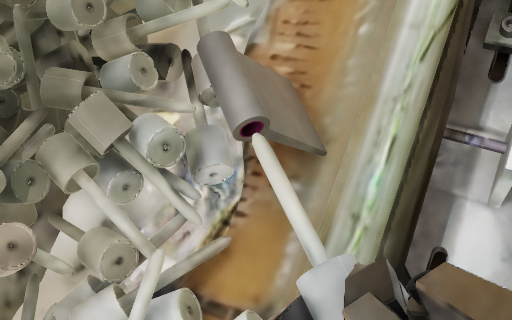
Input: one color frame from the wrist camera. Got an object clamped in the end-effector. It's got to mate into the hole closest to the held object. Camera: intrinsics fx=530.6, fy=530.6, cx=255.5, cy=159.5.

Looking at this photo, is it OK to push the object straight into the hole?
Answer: Not yet. Swing the object's tail end 3° to the left and 3° nearer to the camera, pivoting on its leading end. Move the object 2.8 mm further from the camera. Then guide it straight in.

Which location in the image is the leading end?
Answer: (255, 133)

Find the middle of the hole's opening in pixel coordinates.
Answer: (251, 129)

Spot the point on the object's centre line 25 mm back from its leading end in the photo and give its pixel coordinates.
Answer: (285, 193)

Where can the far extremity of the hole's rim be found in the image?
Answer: (253, 134)

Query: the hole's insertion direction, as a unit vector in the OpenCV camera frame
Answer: [-0.35, -0.81, 0.48]

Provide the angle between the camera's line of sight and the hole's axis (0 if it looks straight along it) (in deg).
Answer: 58

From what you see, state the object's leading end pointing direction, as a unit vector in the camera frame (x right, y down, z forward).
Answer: [-0.40, -0.81, 0.43]

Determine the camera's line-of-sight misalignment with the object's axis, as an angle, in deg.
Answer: 62

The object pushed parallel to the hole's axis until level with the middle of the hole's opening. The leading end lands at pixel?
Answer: (251, 124)
